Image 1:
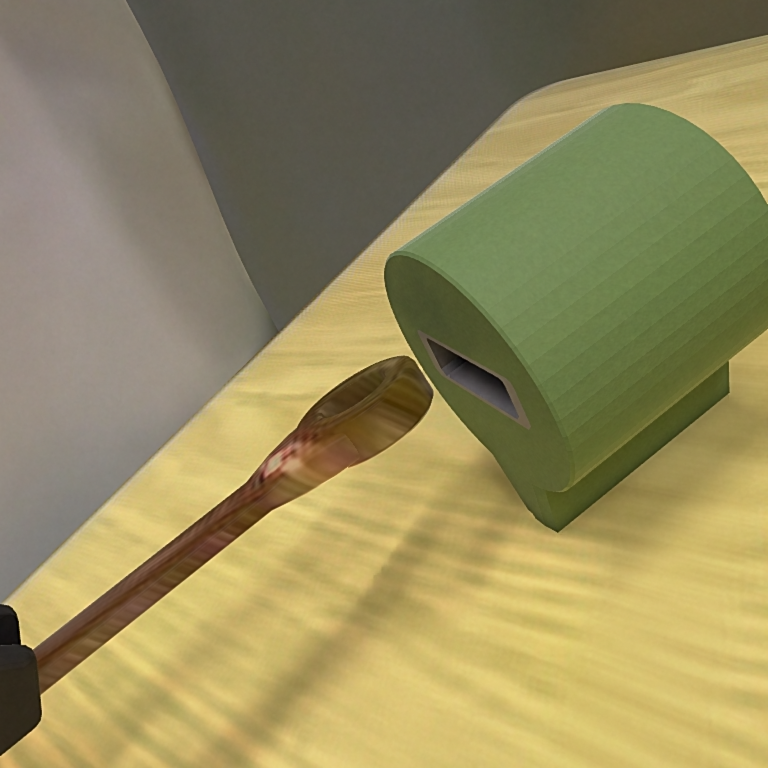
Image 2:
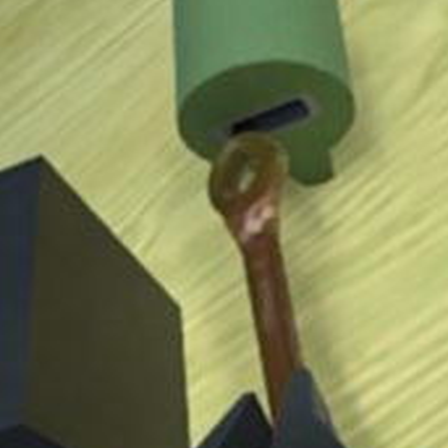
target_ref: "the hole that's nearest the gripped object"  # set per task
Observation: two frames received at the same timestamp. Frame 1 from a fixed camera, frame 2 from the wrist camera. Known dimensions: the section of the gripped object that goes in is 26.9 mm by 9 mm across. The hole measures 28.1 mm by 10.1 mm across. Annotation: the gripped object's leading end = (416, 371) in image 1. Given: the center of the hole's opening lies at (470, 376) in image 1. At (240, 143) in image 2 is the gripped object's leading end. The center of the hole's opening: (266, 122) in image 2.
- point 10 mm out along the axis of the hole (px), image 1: (429, 406)
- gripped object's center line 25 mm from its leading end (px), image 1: (318, 449)
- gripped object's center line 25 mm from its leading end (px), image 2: (253, 208)
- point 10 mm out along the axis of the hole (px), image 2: (269, 148)
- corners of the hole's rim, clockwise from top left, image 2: (219, 129), (300, 97), (313, 114), (235, 145)
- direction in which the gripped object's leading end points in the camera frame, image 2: [-0.15, -0.86, 0.49]
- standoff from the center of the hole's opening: 0.007 m
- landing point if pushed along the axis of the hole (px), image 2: (239, 125)
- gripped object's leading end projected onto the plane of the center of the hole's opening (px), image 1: (443, 352)
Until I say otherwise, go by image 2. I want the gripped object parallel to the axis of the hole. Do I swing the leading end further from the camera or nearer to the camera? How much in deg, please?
3° nearer
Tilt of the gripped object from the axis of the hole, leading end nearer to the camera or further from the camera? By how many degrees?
3° further
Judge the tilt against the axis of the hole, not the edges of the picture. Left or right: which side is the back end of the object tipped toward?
Right
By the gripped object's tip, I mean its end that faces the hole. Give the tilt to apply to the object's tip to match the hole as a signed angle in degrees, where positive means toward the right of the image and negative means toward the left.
+5°
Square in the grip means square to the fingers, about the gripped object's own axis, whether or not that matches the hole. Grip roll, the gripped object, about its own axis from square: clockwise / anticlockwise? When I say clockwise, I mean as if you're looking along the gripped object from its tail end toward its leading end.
anticlockwise
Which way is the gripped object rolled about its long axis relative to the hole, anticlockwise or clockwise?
anticlockwise
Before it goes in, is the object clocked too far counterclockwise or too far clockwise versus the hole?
counterclockwise
